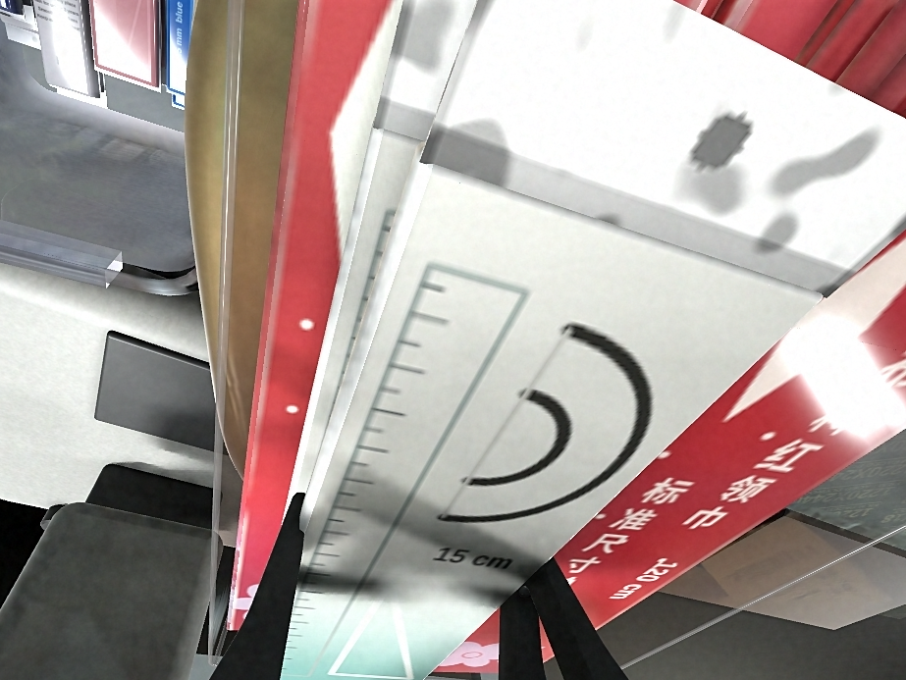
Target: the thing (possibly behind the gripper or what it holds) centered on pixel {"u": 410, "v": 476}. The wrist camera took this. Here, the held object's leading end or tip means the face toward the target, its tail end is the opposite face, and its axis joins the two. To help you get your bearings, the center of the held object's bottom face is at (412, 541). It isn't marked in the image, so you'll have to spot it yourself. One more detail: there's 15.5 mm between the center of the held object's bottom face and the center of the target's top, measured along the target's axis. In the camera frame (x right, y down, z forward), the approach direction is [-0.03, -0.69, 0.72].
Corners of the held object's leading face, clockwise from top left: (418, 136), (793, 266), (410, 668), (252, 657)
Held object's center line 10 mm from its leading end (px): (414, 578)
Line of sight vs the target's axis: 56 degrees
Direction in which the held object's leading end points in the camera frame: [-0.04, -0.66, 0.75]
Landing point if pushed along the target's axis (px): (410, 492)
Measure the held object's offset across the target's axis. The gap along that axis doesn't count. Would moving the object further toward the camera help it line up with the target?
Yes
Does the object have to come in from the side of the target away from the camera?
Yes
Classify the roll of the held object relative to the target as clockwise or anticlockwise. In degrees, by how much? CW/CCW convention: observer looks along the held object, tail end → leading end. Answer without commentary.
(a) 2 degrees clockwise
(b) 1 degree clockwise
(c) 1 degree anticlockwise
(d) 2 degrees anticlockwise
a
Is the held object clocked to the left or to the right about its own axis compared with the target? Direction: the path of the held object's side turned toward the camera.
Right
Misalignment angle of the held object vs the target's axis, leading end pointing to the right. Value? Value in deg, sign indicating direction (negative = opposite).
-1
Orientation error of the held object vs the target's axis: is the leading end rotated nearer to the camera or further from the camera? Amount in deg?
2 degrees further
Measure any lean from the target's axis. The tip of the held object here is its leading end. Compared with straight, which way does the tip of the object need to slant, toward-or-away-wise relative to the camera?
Toward the camera
